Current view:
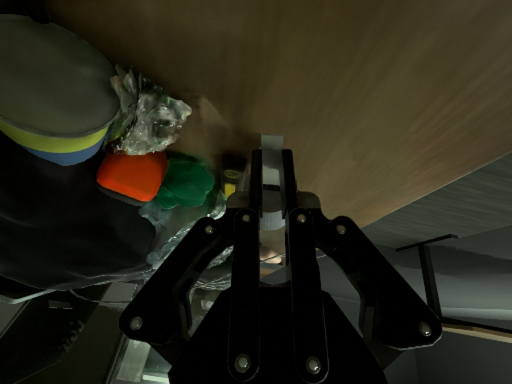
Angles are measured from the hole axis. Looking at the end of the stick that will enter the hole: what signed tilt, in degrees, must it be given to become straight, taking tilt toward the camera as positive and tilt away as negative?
2°
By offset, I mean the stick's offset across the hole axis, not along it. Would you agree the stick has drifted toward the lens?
No
